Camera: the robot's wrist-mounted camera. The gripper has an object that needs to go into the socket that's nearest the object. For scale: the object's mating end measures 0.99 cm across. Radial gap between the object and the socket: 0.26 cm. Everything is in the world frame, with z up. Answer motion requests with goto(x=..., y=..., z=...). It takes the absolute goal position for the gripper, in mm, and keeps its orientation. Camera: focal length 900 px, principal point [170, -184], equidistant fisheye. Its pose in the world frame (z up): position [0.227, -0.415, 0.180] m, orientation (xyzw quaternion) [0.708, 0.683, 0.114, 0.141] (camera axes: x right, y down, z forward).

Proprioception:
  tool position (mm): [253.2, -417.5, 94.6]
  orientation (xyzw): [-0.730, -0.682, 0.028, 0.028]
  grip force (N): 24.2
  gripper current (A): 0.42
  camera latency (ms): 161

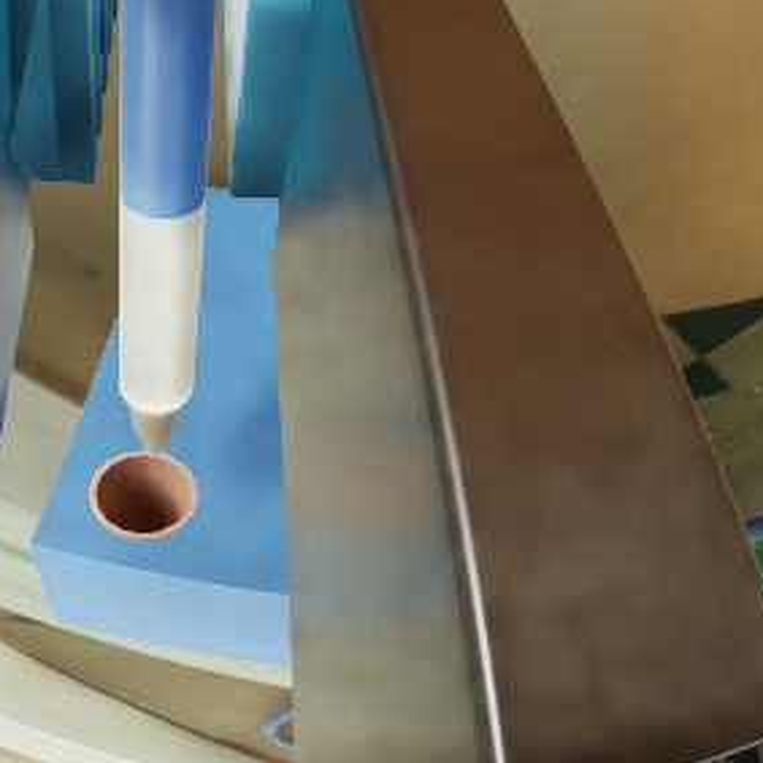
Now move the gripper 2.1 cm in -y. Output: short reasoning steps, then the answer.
Now at [253.2, -417.5, 94.6]
Move by [0.0, -21.0, 0.0]
x: 253.2 + 0.0 = 253.2
y: -417.5 - 21.0 = -438.5
z: 94.6 + 0.0 = 94.6
=> goto(x=253.2, y=-438.5, z=94.6)
